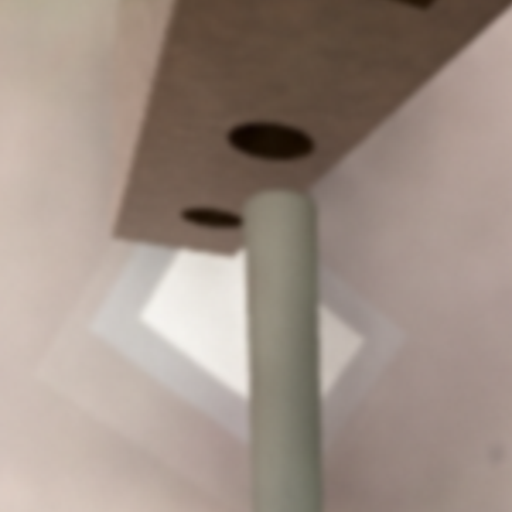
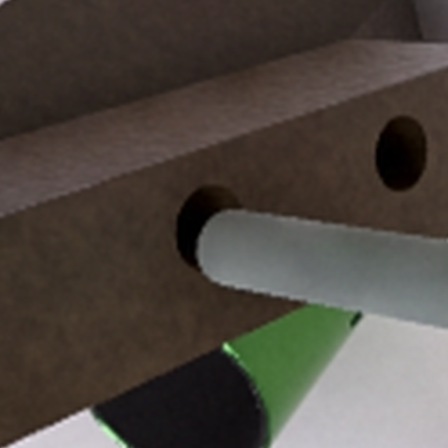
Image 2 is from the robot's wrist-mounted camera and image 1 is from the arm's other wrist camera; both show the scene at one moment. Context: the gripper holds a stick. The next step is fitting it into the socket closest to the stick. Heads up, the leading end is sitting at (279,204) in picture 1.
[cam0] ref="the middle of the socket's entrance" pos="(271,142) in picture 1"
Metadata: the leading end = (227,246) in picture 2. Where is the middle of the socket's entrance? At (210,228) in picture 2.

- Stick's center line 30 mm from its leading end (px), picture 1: (287,486)
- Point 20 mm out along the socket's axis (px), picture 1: (260,332)
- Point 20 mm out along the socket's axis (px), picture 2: (344,247)
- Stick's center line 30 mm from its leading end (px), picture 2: (413,278)
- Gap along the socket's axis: 7.4 mm
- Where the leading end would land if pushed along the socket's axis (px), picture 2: (179,239)
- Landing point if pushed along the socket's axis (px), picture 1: (284,127)
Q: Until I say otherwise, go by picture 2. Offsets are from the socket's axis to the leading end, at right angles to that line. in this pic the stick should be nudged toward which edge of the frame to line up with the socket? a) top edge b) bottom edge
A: a
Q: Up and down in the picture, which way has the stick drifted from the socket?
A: Down
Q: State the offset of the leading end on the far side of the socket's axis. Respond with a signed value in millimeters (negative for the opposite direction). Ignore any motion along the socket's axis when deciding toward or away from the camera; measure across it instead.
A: -4.1
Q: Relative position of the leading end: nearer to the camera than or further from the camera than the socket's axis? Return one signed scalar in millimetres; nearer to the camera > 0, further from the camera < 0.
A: +4.1
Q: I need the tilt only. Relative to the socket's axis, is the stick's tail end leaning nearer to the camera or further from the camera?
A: Nearer
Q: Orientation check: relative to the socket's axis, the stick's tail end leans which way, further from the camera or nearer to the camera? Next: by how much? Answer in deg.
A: Nearer, 8°
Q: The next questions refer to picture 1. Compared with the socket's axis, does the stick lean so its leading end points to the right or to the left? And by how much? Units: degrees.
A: Left, 5°
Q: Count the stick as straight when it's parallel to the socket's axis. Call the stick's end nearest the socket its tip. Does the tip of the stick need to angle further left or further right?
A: Further right
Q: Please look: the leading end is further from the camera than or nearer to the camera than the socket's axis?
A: Nearer
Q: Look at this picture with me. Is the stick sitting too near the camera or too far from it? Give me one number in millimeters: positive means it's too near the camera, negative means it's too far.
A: +4.3 mm
